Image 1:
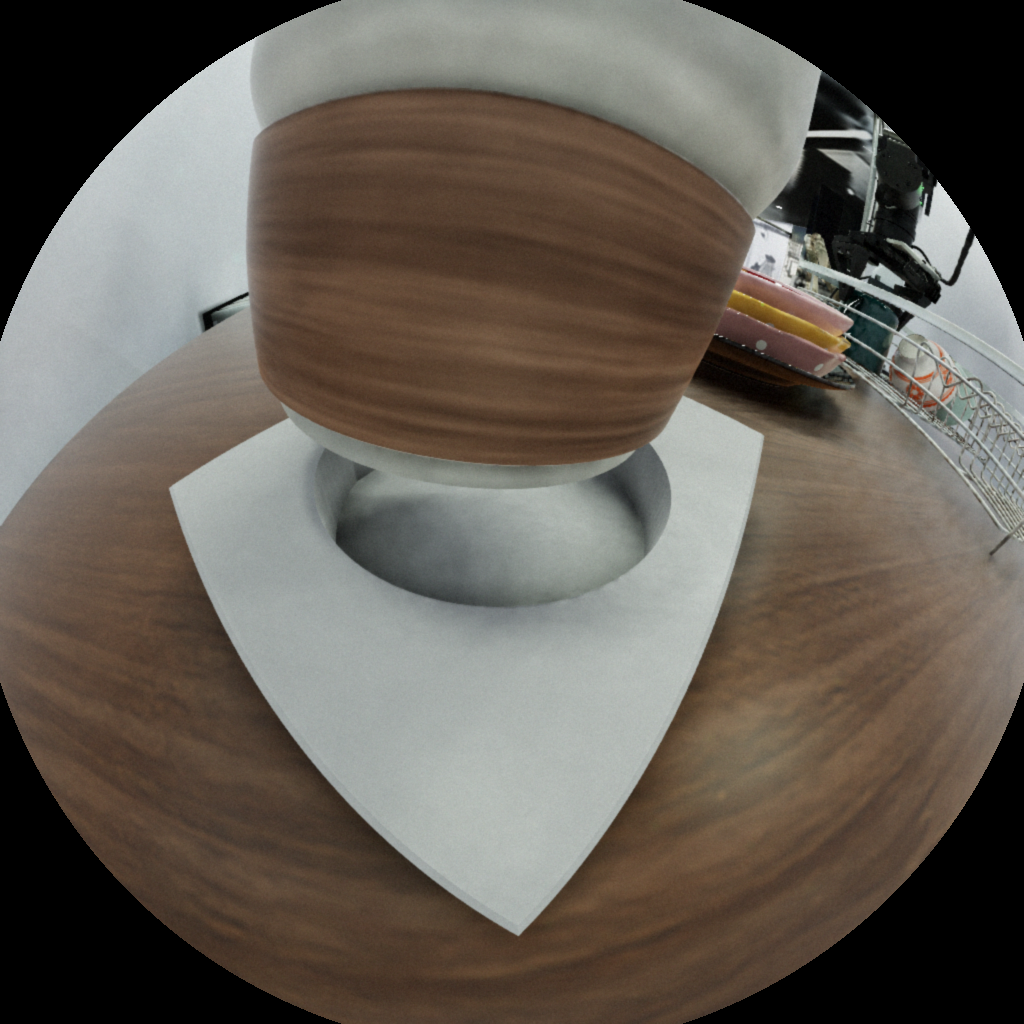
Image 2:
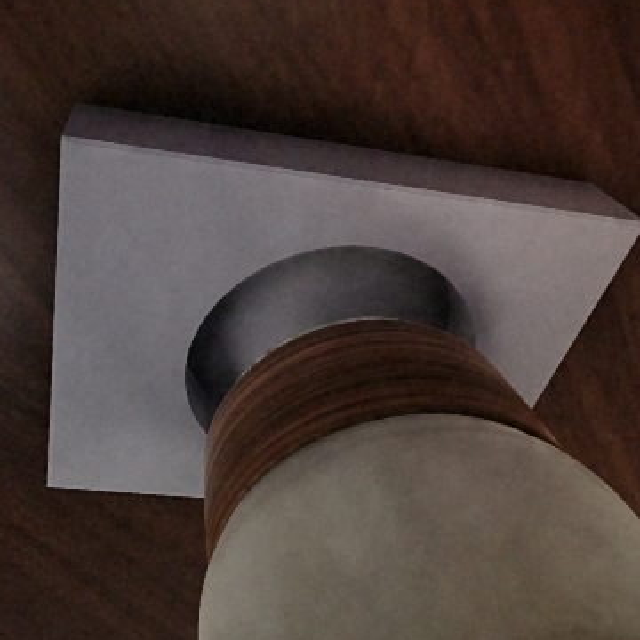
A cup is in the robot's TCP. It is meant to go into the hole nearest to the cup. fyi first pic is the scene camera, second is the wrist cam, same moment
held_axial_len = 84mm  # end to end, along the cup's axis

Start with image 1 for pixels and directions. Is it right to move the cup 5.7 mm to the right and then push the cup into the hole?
Not yet. Tilt the cup's rear end 8° to the left and 3° away from the viewer, pivoting on its leading end. Then make that move, and slide it straight in.
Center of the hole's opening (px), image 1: [494, 449]
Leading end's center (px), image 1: [467, 366]
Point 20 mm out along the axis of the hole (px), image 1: [500, 354]
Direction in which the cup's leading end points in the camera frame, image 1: [-0.21, 0.67, 0.71]
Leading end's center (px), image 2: [352, 440]
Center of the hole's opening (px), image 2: [329, 374]
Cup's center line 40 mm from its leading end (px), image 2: [406, 581]
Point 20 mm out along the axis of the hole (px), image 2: [348, 432]
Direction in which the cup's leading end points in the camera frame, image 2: [-0.04, -0.45, 0.89]
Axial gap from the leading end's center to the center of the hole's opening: 17.3 mm
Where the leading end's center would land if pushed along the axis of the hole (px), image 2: [336, 390]
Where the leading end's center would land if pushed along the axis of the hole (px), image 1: [466, 446]
